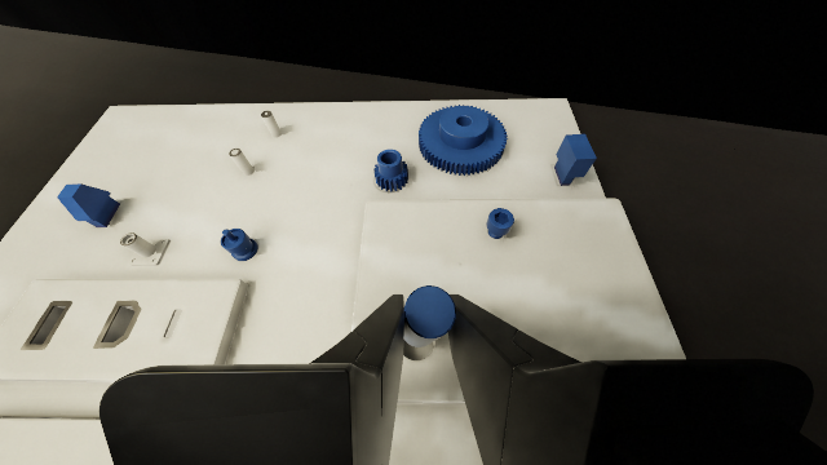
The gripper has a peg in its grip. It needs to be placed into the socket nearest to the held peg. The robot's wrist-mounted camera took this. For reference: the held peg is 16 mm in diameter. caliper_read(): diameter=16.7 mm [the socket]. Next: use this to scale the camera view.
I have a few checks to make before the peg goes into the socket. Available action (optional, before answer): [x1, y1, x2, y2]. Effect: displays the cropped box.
[350, 240, 490, 380]
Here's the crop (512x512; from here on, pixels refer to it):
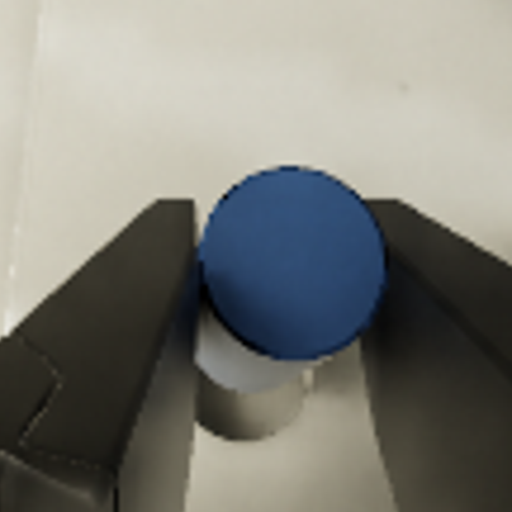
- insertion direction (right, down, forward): [0.03, 0.51, 0.86]
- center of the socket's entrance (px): [243, 369]
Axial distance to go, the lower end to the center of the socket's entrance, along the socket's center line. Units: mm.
Hard to tell when looking along the axis: about 0 to 16 mm. A side view would settle it.
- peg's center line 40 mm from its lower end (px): [283, 275]
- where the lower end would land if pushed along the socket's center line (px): [252, 333]
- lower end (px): [251, 324]
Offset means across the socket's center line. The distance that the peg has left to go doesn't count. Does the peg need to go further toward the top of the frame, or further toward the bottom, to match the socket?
Further toward the bottom
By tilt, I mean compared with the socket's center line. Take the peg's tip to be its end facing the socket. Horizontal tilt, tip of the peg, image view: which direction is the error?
Left
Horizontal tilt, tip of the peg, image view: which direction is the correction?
Right
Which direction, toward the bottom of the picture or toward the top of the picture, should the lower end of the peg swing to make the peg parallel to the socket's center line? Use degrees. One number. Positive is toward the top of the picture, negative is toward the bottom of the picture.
-7
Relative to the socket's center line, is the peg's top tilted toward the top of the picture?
no
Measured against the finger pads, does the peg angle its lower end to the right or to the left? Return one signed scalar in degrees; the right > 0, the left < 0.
-1
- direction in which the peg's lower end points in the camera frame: [-0.06, 0.40, 0.91]
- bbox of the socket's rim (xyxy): [176, 302, 310, 441]
